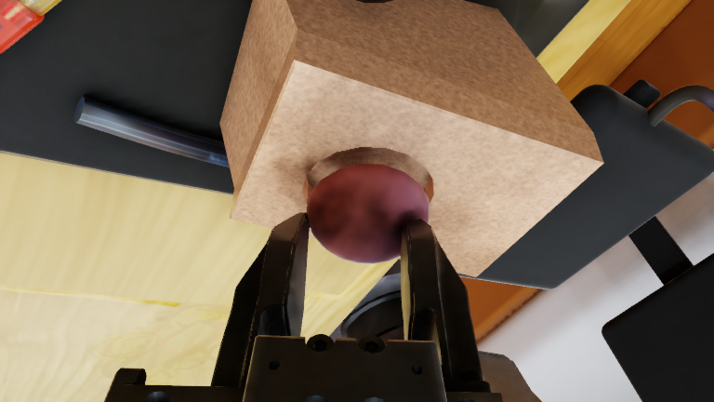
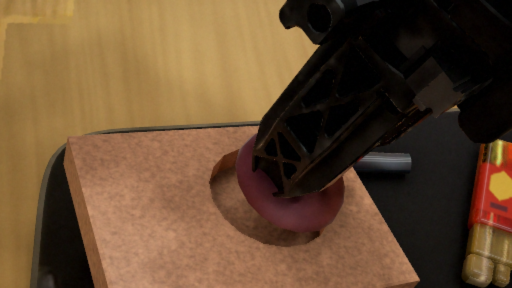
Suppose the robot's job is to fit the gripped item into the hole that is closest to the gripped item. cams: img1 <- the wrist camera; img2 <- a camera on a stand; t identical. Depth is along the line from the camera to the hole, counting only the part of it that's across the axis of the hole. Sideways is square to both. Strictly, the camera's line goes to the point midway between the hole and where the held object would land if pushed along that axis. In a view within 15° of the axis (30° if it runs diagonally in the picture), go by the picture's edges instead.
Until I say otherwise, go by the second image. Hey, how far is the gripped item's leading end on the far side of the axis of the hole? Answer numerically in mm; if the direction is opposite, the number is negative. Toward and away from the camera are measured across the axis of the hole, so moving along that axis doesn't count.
-1.2

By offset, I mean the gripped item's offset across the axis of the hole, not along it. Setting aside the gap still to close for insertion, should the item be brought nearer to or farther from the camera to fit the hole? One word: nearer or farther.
farther

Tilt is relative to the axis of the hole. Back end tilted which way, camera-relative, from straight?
Toward the camera.

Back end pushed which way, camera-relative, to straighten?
Away from the camera.
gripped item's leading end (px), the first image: [368, 207]
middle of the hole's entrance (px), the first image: [368, 192]
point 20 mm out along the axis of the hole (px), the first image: [368, 241]
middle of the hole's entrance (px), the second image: [271, 194]
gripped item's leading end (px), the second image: [286, 184]
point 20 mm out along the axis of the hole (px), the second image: [290, 155]
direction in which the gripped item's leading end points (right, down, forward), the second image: [-0.41, 0.58, 0.71]
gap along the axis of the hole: 8.9 mm
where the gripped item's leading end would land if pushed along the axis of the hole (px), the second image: [278, 200]
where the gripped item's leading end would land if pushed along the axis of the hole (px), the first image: [368, 186]

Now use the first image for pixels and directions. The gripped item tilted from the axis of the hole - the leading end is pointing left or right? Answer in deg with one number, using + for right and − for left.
+0.2
